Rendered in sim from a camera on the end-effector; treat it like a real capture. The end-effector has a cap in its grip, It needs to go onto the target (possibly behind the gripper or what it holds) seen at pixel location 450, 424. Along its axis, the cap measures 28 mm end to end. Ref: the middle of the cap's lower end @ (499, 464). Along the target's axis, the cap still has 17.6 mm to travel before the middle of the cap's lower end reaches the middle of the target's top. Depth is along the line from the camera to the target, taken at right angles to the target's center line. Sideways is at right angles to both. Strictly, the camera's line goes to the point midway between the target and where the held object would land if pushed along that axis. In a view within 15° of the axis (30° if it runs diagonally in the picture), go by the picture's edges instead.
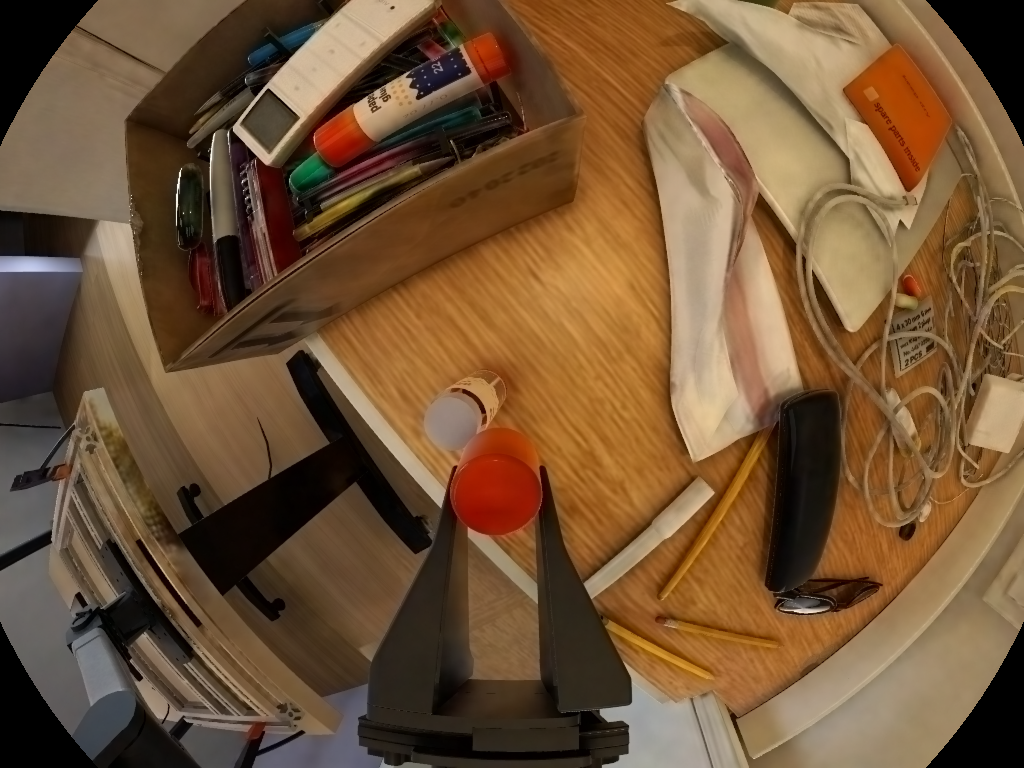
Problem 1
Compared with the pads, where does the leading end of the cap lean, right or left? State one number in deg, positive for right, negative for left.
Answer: -1
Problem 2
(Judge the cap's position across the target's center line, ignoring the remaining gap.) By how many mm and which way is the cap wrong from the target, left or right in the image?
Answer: 23.2 mm right
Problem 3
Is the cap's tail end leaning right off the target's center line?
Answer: Yes
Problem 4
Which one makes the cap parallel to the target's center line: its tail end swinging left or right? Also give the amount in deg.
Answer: Left, 5°
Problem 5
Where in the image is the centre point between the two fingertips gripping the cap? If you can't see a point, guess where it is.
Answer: (503, 472)
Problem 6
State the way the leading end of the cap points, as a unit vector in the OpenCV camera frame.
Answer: [-0.01, -0.17, 0.99]
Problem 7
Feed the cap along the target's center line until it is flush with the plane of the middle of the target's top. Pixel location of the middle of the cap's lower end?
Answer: (505, 448)
